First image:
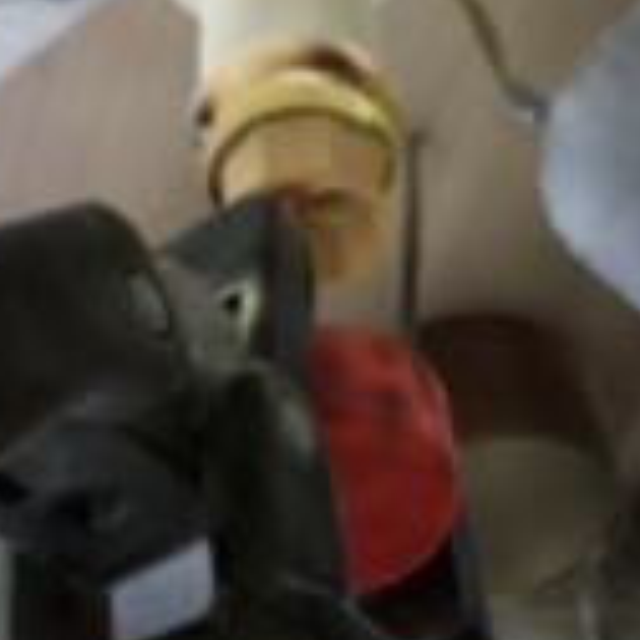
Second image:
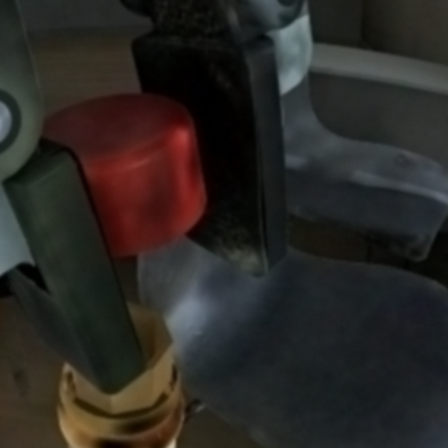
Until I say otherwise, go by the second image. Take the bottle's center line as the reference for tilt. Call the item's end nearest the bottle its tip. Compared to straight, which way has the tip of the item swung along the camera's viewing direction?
Away from the camera
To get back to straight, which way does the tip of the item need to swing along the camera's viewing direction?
Toward the camera
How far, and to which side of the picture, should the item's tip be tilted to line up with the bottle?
9° to the left
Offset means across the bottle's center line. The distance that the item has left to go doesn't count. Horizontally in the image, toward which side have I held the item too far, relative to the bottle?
The right.
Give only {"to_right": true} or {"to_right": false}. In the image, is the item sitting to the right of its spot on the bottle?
{"to_right": true}
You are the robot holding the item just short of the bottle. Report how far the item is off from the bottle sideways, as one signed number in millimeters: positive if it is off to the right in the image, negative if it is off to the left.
+2.2 mm
